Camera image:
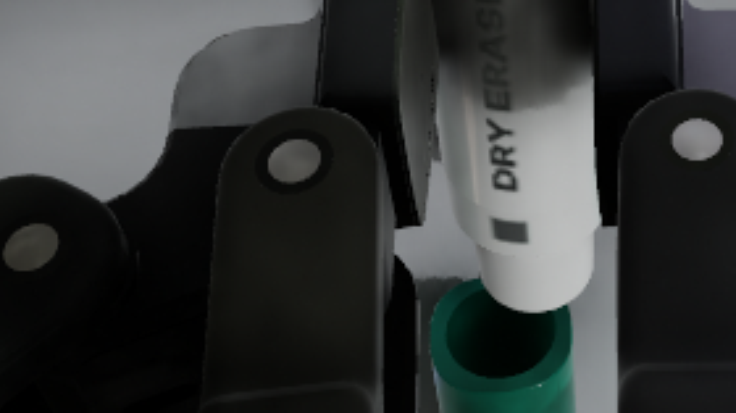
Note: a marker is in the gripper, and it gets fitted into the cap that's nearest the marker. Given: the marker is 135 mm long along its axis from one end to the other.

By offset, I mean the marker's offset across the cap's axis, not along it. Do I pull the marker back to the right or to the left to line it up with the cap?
left

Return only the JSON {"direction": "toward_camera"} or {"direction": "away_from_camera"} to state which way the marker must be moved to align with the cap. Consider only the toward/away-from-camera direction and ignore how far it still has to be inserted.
{"direction": "away_from_camera"}

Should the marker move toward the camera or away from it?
away

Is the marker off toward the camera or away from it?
toward
